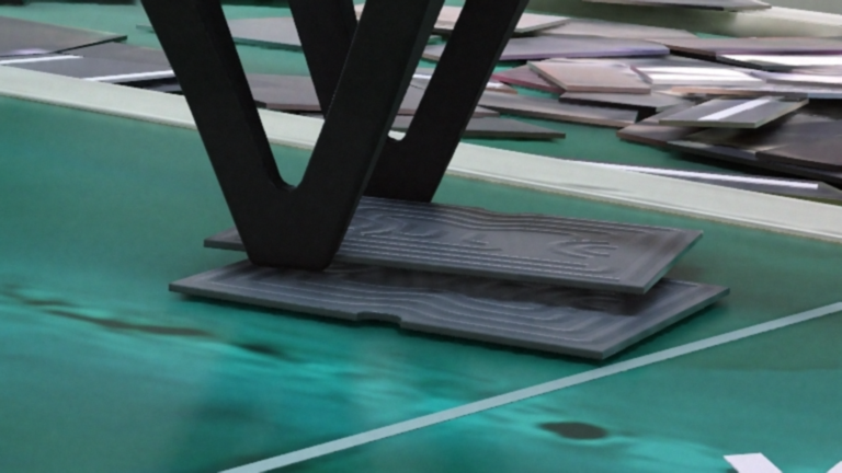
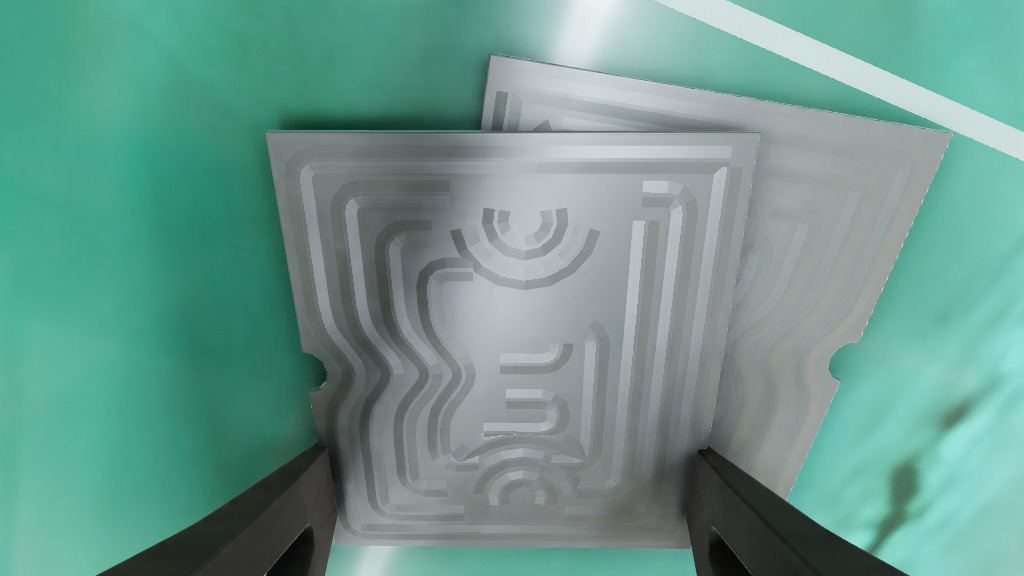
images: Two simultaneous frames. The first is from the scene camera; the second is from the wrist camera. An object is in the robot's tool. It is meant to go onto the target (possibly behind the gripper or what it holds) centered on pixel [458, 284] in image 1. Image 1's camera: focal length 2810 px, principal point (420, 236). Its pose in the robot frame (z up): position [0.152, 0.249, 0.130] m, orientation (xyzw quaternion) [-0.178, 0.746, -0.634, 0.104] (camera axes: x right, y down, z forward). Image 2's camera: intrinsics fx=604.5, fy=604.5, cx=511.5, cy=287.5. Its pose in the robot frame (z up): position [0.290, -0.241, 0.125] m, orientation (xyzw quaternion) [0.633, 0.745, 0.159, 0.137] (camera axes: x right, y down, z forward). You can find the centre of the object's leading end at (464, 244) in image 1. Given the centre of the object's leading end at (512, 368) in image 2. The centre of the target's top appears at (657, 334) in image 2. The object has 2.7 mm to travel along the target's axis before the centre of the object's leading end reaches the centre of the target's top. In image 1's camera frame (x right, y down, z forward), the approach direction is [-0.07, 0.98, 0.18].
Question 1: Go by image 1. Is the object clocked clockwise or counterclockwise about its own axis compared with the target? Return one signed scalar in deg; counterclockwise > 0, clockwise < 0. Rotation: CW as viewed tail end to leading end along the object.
9
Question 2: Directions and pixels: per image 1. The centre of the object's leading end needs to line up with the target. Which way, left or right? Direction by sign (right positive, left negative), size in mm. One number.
-0.5
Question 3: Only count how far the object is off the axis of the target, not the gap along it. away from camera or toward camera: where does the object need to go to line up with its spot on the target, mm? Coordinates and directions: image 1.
toward camera, 25.3 mm
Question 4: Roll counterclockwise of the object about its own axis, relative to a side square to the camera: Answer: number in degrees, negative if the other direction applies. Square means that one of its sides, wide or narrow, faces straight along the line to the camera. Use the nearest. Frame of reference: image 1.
-13
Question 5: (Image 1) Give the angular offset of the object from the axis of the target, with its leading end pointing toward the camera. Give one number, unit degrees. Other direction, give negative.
1
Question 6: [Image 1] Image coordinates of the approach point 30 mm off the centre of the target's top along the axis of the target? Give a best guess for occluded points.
(471, 117)
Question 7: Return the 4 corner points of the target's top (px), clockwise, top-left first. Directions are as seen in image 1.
(165, 281), (338, 228), (732, 286), (604, 351)
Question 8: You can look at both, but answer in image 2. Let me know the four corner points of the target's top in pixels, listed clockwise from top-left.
(487, 49), (958, 131), (775, 532), (427, 488)
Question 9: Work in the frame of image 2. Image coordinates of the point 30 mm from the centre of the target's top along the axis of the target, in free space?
(708, 449)
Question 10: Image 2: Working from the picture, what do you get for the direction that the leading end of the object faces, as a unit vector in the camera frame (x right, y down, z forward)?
[0.01, -0.42, 0.91]
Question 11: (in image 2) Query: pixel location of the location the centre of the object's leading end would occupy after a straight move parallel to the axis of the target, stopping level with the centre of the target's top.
(512, 359)
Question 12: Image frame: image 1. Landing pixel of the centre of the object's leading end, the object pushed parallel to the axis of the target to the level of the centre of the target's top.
(463, 258)
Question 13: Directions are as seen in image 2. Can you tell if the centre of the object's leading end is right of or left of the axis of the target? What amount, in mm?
Left, 25.3 mm
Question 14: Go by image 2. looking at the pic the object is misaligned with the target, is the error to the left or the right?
to the left
